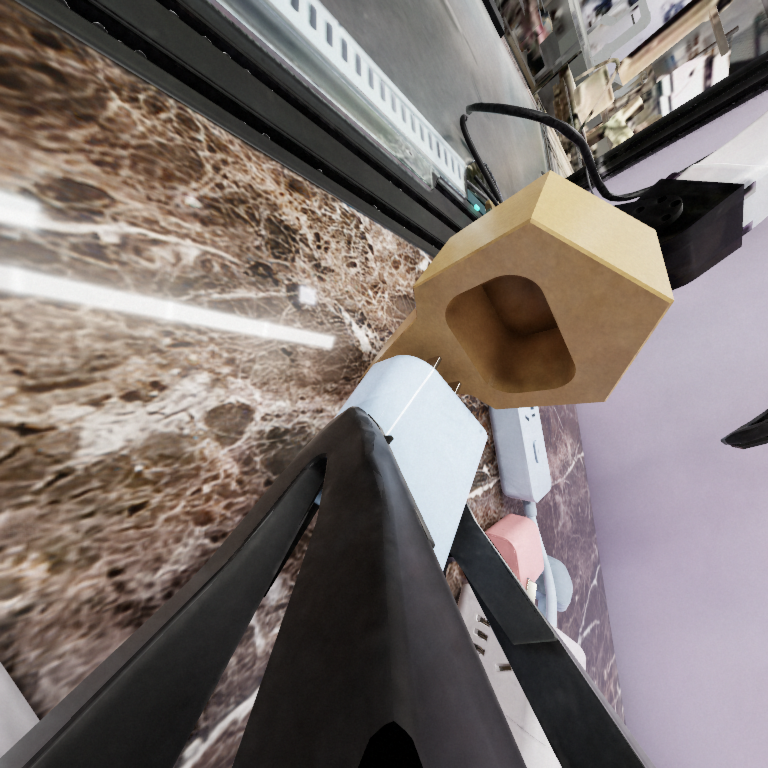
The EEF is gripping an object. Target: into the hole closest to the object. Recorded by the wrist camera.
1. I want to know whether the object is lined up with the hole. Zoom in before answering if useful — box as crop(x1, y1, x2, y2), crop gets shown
crop(270, 150, 650, 530)
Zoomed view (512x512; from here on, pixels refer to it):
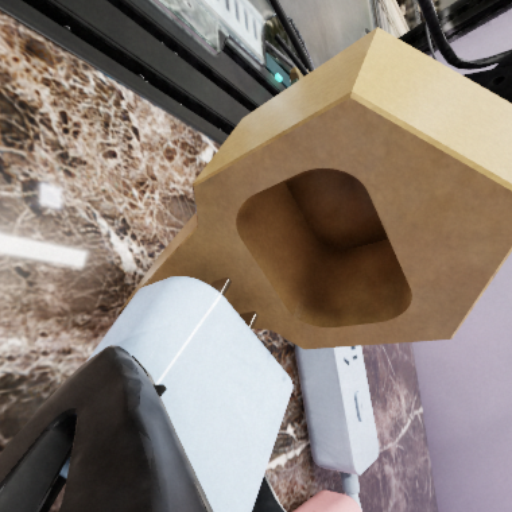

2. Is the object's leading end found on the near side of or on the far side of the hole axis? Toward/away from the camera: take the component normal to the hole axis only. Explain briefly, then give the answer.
Leading end at [235, 297], hole at [320, 262]
Gap along the axis ≈ 7.0 mm
Pushed straight in, it lands at [244, 280]
Its miss has a component of 40.5 px to the far side
Scale that way ≈ 2.96 px/mm
Offset = 40.5 / 2.96 = 13.7 mm
Final answer: far side

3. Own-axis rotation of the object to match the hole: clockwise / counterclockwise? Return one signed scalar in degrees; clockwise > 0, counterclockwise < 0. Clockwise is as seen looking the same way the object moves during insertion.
+3

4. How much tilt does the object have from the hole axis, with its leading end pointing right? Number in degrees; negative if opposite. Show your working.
Leading end at [235, 297]
30 mm back along its center line: [187, 392]
If it were straight, that would be at [190, 392]
The difference has a component of 3.6 px left
At about 4.58 px/mm, that's 3.6 / 4.58 = 0.8 mm
Its tail end leans asin(0.8 / 30) = 2° that way, so its leading end points right
Final answer: +2

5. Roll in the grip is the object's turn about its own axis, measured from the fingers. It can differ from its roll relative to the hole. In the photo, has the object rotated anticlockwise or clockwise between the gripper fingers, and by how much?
It has rotated 4° anticlockwise between the fingers.
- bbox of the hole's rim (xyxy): [236, 168, 411, 327]
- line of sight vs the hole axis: 40°
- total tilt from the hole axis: 2°
